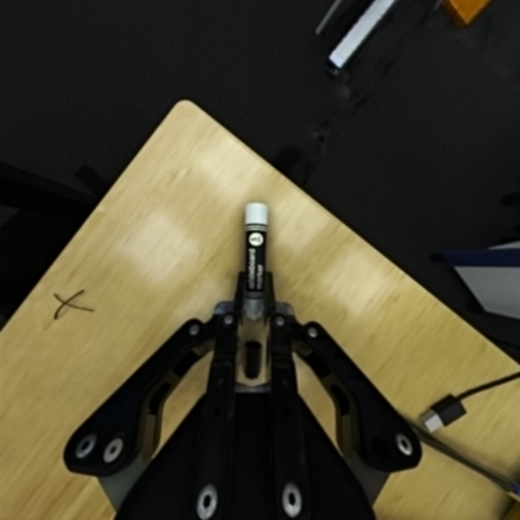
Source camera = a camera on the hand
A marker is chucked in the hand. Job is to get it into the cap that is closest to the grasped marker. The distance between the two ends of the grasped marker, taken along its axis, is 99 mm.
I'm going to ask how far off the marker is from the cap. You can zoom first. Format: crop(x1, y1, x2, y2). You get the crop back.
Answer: crop(180, 240, 300, 360)
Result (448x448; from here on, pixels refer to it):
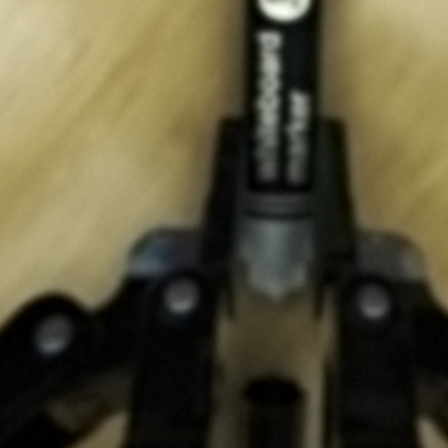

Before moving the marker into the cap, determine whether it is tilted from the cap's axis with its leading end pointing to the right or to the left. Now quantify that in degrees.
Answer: Right, 1°

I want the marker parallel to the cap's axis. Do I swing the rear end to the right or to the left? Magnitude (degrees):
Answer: Right, 1°

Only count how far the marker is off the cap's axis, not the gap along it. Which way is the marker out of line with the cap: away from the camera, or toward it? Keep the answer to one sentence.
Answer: It is out of line toward the camera.

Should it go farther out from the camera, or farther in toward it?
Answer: Farther out from the camera, 1.5 mm.

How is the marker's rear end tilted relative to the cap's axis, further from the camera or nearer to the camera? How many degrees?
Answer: Nearer, 1°
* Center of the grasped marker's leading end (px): [275, 298]
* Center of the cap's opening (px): [272, 392]
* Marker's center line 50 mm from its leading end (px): [281, 87]
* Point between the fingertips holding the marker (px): [280, 142]
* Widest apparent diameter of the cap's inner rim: 56 px
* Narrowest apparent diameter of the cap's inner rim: 33 px
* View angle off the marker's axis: 66°
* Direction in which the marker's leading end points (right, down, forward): [-0.03, 1.00, 0.03]
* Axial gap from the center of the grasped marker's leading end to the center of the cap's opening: 23.2 mm
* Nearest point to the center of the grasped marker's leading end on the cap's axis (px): [276, 296]
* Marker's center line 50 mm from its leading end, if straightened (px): [284, 87]
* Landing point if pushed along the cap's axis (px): [272, 395]
